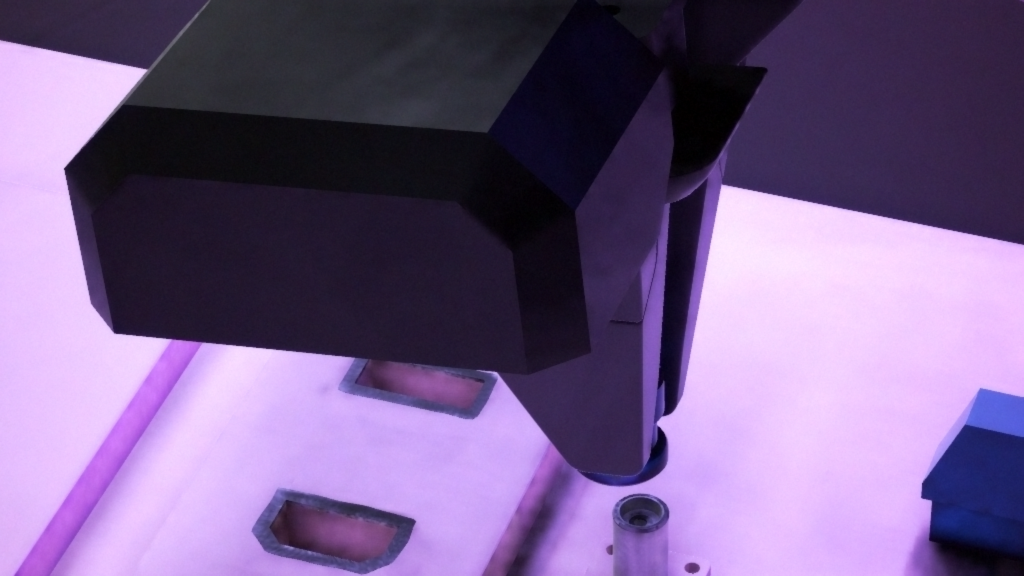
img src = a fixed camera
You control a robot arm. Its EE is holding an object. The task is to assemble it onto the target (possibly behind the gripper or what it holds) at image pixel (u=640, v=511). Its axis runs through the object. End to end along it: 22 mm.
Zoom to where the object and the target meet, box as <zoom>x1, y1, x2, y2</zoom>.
<zoom>530, 356, 750, 576</zoom>
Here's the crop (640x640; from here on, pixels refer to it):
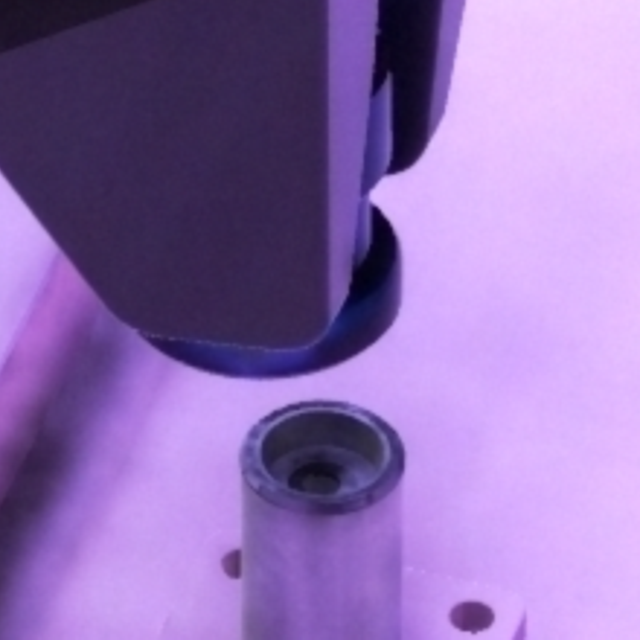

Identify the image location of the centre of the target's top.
(322, 451)

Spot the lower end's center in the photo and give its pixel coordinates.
(262, 301)

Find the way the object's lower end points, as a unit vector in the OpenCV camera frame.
[0.03, 0.84, 0.55]

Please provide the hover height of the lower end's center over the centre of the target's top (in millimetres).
16.1 mm

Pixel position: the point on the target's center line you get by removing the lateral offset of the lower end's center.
(324, 210)

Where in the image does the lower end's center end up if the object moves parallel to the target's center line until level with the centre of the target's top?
(261, 543)

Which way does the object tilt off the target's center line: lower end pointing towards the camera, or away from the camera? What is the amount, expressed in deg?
towards, 5°

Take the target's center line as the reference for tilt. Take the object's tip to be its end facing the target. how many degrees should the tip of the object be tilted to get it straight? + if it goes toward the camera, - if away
-5°

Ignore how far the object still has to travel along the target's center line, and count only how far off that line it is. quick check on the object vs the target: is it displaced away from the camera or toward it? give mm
toward the camera, 6.9 mm

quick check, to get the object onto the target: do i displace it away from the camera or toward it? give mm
away from the camera, 6.9 mm
